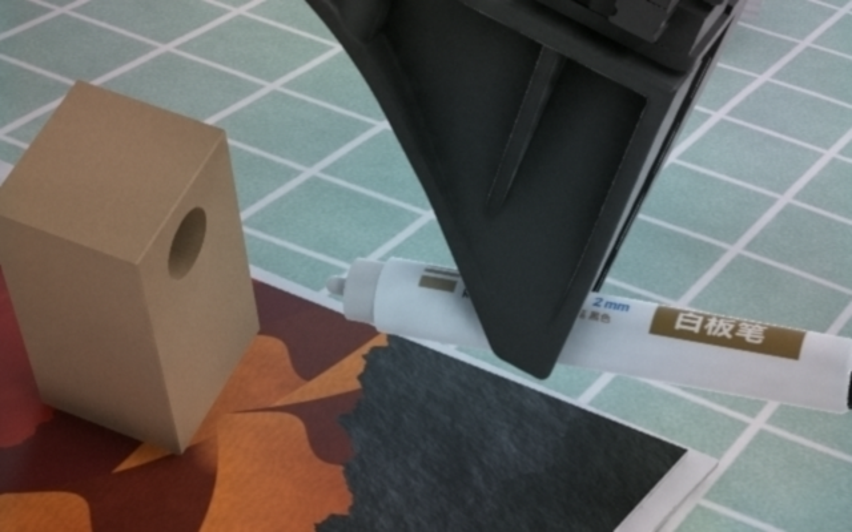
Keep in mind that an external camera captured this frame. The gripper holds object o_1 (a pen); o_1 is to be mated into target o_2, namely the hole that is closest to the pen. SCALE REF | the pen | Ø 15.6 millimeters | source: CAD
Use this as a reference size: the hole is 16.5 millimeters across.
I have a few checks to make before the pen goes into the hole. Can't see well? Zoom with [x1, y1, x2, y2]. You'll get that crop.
[140, 50, 590, 500]
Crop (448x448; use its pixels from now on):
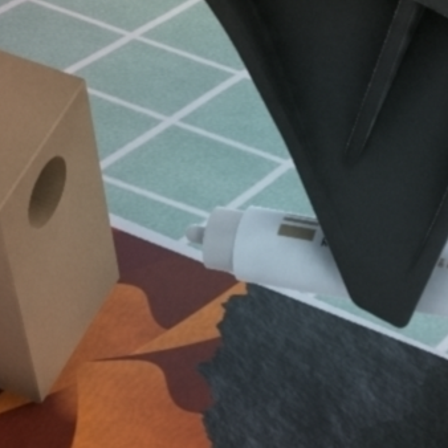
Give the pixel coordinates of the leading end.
(185, 232)
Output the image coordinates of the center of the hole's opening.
(47, 192)
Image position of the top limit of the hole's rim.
(60, 156)
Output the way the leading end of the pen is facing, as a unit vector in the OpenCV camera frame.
[-0.95, -0.17, 0.28]
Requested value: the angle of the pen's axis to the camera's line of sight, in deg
72 degrees
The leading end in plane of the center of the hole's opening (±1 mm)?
No
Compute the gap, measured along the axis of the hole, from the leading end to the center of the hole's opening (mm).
32.5 mm
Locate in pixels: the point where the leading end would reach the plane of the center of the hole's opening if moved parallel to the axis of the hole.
(49, 183)
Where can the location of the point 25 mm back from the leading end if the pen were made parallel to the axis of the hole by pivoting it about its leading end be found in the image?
(294, 271)
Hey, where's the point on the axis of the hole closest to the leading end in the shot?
(183, 241)
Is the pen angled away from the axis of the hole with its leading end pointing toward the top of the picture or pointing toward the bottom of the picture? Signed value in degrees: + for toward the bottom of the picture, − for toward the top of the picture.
9
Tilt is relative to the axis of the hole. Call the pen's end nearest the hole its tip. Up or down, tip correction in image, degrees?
Up 9°
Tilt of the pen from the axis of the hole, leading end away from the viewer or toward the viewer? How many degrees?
Toward, 1 degree
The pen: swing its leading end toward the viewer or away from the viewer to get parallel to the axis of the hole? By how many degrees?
Away, 1 degree
